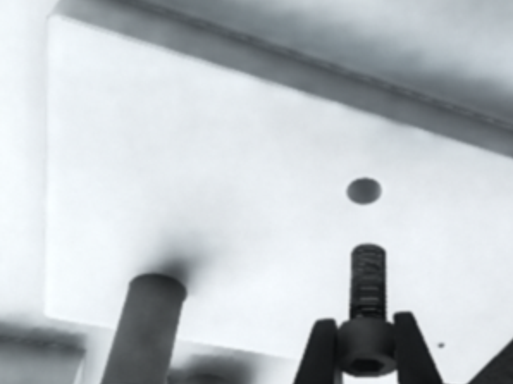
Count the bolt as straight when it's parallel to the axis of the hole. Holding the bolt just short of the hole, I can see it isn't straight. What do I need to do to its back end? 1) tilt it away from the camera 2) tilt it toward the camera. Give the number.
2
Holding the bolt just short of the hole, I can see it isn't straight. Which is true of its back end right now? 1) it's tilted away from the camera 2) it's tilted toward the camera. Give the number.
1
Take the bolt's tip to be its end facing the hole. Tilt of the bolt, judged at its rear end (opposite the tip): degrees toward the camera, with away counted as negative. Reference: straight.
-6.8°
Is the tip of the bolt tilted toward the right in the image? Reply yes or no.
yes
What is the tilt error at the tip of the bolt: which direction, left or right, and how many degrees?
Right, 3.6°
